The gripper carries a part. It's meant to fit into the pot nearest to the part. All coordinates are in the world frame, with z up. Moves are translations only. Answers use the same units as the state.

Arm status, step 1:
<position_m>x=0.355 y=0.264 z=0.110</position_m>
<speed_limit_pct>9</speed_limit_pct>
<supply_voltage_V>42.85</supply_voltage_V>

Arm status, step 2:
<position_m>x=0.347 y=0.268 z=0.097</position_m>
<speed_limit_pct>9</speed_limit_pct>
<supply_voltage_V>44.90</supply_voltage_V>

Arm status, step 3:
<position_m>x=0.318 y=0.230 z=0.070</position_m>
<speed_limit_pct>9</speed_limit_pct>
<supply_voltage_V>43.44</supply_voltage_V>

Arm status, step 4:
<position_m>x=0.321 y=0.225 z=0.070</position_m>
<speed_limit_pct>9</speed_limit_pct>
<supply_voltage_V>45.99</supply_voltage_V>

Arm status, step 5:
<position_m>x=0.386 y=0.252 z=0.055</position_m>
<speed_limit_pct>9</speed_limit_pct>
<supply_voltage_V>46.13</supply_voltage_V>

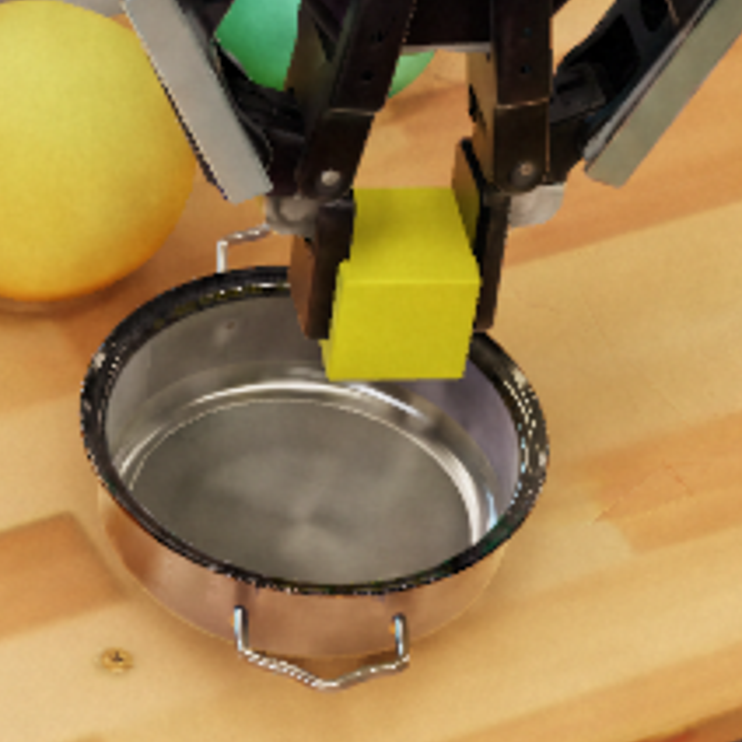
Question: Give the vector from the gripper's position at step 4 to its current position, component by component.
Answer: x=0.065 y=0.027 z=-0.015

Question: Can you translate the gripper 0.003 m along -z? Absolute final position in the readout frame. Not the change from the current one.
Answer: x=0.386 y=0.252 z=0.052

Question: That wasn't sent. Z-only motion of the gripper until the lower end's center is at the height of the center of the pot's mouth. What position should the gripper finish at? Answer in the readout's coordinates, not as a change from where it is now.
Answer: x=0.386 y=0.252 z=0.036
